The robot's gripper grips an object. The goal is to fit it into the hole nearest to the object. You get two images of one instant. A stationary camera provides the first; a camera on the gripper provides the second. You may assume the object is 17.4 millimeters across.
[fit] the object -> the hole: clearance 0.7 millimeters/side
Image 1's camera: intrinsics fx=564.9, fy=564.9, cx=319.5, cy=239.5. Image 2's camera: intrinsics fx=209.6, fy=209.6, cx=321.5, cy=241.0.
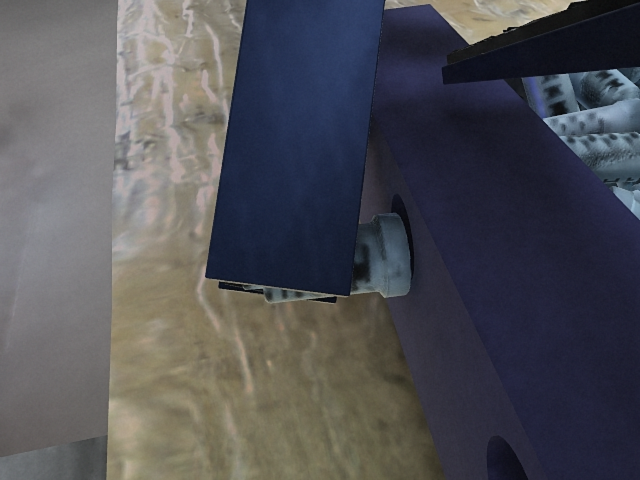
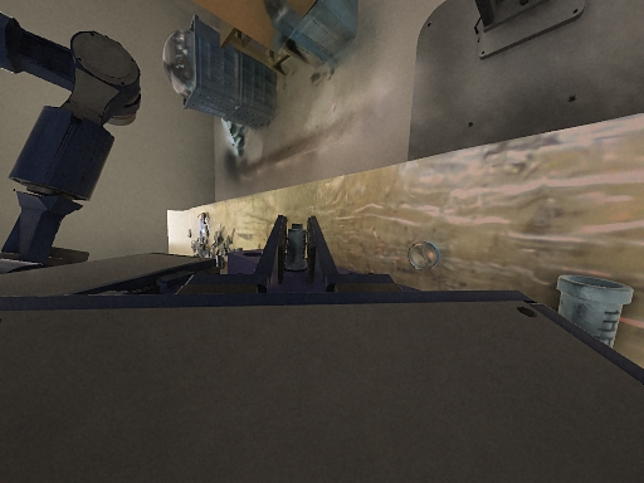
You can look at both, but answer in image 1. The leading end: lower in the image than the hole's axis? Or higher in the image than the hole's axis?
Lower
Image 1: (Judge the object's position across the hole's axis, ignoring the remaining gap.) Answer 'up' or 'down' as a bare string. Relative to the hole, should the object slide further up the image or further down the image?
up
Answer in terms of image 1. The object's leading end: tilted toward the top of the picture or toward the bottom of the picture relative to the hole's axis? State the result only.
Down
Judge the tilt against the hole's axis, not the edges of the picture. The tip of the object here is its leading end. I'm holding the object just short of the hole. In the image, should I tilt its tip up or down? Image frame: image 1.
Up
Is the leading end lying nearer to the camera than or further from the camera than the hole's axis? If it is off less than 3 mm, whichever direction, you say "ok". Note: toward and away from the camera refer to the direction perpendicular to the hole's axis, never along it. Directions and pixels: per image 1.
ok
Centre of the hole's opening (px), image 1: x=402, y=237
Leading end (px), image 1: x=401, y=253
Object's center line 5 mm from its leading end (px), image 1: x=378, y=256
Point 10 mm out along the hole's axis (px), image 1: x=355, y=244
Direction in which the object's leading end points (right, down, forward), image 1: [0.99, -0.12, 0.06]
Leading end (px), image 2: x=295, y=266
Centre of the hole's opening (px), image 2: x=294, y=268
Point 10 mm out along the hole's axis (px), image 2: x=295, y=255
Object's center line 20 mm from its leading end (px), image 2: x=296, y=241
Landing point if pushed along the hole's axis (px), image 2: x=295, y=267
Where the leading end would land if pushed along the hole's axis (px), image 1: x=404, y=253
